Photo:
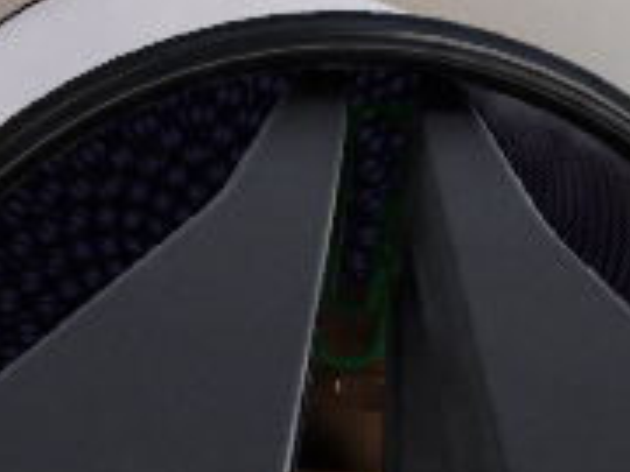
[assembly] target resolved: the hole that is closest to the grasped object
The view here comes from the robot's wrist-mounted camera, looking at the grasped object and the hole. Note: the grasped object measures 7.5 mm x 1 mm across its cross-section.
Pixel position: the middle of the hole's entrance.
(399, 396)
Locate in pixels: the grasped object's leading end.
(341, 368)
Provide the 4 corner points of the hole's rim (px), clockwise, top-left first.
(334, 375), (462, 384), (465, 417), (333, 408)
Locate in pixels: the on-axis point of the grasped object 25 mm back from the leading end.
(373, 122)
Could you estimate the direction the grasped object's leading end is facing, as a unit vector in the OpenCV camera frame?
[-0.12, 0.91, 0.40]
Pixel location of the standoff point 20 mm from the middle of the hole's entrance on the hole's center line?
(421, 202)
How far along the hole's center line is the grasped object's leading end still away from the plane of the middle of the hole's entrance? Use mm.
2.4 mm
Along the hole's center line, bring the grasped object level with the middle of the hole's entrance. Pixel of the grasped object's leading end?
(339, 390)
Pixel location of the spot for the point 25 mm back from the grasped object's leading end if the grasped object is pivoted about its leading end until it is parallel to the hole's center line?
(367, 120)
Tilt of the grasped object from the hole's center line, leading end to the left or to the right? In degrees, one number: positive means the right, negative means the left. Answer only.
-1
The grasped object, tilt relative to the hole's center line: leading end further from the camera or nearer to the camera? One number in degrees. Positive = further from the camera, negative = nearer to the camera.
1
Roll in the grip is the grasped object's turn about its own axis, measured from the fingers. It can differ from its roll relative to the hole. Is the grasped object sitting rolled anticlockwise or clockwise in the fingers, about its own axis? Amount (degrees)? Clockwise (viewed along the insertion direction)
Clockwise, 6°
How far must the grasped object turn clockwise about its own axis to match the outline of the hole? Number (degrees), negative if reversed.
-7
